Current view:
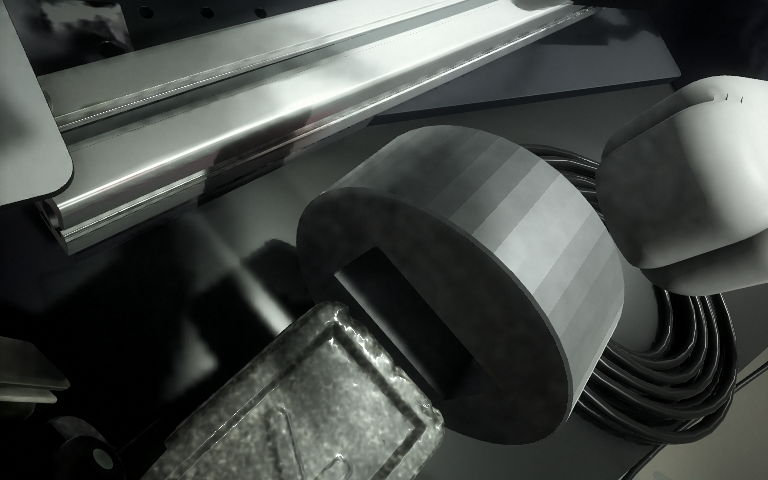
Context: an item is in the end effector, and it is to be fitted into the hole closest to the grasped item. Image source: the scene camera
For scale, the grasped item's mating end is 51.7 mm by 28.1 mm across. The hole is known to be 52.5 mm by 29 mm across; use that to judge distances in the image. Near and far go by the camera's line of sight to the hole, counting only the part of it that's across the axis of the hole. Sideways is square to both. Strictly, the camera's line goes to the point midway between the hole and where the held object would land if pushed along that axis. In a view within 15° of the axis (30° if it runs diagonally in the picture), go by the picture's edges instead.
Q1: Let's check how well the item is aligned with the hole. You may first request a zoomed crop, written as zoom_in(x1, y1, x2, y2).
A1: zoom_in(150, 50, 580, 480)
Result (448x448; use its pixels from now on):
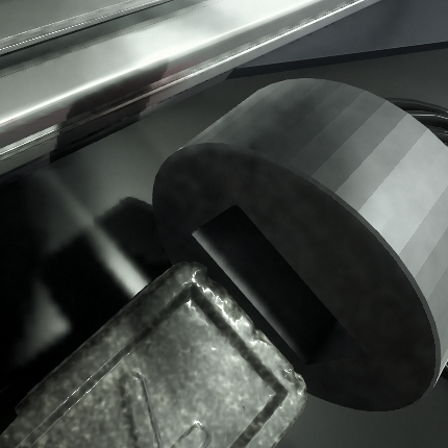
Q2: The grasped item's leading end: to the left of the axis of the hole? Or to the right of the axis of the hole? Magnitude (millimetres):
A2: 1 mm left
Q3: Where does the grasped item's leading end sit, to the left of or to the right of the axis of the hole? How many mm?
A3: 1 mm left
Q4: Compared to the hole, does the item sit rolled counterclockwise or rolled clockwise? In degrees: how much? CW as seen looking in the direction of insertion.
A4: 3° counterclockwise
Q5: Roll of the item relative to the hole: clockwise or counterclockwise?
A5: Counterclockwise
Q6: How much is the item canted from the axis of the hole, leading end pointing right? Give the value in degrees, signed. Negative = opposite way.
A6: +1
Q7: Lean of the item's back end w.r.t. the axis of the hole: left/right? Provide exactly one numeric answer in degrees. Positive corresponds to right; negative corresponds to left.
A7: -1
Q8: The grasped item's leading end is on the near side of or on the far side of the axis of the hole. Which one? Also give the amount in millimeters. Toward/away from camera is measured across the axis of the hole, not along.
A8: 12 mm to the far side
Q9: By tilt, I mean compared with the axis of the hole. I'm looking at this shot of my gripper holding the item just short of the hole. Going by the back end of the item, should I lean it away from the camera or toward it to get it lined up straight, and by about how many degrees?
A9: Toward the camera, 6°
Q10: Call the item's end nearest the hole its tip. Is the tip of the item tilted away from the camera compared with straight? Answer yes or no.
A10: no
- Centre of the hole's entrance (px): (273, 290)
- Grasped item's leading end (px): (238, 322)
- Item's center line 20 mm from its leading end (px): (189, 375)
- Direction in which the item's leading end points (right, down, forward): [0.65, -0.59, 0.48]
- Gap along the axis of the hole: 8 mm
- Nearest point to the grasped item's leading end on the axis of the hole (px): (255, 311)
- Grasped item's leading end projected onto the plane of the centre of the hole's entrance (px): (256, 303)
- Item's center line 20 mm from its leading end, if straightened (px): (192, 375)
